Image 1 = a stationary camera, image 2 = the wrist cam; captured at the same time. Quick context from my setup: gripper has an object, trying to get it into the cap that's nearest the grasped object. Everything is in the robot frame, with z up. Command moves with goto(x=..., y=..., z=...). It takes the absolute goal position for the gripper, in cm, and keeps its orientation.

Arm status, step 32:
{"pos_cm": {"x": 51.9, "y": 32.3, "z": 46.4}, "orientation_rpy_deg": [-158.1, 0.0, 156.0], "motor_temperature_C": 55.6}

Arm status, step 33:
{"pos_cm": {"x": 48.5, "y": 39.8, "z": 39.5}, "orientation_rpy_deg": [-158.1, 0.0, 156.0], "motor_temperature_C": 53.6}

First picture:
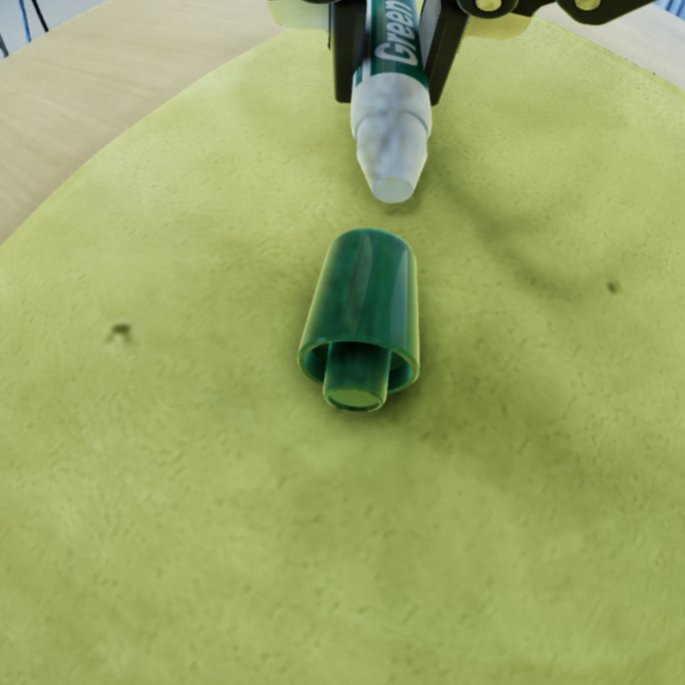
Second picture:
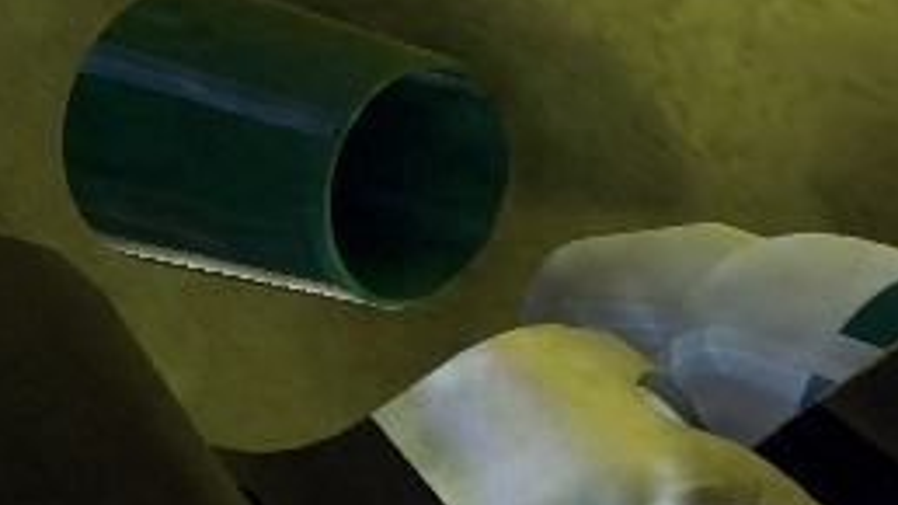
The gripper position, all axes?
{"x": 48.5, "y": 39.8, "z": 39.5}
